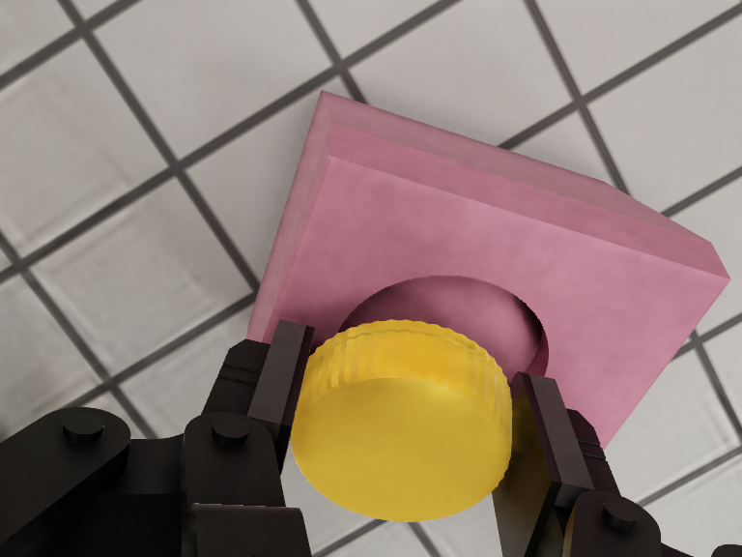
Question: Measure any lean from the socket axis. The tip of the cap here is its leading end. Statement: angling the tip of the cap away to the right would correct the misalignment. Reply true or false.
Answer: false
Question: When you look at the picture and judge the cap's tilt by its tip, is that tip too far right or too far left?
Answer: The tip is too far right.
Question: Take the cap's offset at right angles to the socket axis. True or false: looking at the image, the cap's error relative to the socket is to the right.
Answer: False
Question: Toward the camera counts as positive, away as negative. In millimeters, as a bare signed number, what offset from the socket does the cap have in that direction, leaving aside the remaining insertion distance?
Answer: 1
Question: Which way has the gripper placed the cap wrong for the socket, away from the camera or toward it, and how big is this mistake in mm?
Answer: Toward the camera, 1 mm.
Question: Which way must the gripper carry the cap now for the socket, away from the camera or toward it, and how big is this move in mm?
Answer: Away from the camera, 1 mm.
